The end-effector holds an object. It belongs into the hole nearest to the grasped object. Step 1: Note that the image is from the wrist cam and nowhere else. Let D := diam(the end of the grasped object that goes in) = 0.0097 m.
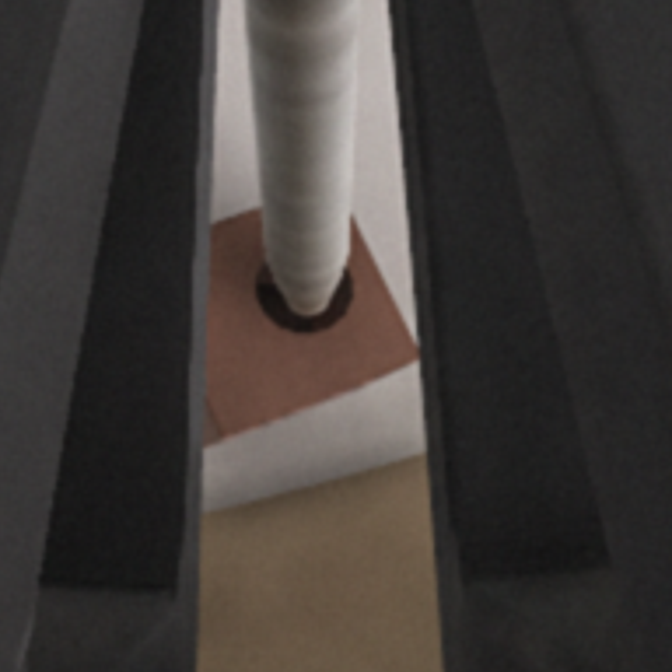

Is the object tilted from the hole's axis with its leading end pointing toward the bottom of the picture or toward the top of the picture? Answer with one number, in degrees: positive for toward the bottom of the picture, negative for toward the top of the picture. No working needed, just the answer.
+11
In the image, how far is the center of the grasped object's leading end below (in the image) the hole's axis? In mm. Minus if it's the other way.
+1.9
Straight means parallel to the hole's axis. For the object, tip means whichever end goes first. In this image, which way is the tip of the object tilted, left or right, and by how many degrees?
Right, 10 degrees
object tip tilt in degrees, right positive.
10
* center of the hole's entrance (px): [304, 287]
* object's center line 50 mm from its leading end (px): [304, 109]
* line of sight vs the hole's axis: 15 degrees
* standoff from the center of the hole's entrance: 1.5 mm
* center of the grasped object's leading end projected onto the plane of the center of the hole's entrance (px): [305, 300]
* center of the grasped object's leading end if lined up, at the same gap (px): [306, 285]
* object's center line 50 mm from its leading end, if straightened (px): [405, 202]
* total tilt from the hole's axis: 15 degrees
